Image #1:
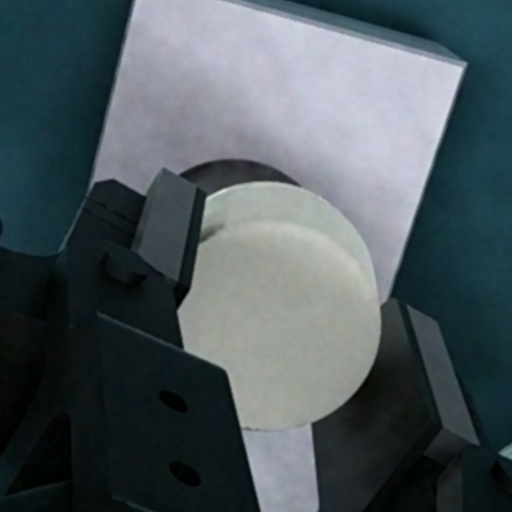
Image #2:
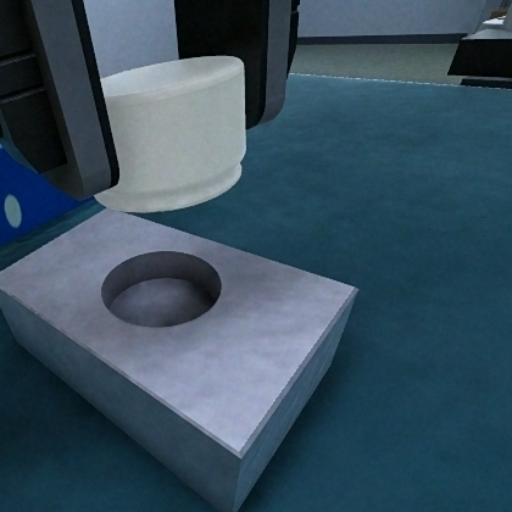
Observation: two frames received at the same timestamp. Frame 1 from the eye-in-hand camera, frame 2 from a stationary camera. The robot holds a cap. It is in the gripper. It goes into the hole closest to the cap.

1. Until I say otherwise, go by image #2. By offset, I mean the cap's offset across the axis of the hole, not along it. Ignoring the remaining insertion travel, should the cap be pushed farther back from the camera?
Yes.

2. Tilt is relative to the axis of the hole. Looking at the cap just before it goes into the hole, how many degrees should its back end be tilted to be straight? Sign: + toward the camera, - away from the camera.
+2°

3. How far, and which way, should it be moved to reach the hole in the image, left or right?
3.0 mm left

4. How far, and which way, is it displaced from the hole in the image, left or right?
3.0 mm right

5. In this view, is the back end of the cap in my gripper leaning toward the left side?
Yes

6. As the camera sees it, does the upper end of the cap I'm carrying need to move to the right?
Yes
